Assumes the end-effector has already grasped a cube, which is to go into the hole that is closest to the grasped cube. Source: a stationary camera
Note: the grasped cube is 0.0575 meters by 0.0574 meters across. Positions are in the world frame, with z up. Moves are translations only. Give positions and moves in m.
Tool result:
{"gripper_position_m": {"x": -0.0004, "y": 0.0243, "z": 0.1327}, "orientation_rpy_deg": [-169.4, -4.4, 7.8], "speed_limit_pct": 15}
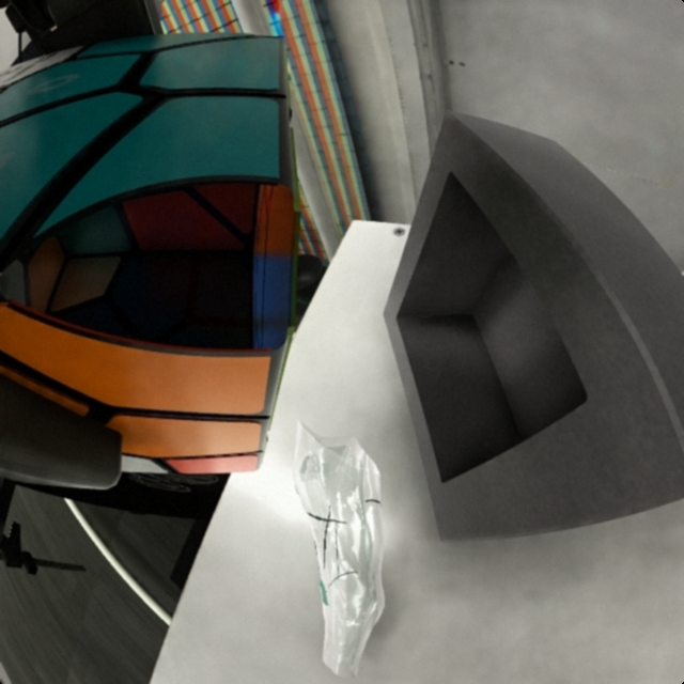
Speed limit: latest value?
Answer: 15%
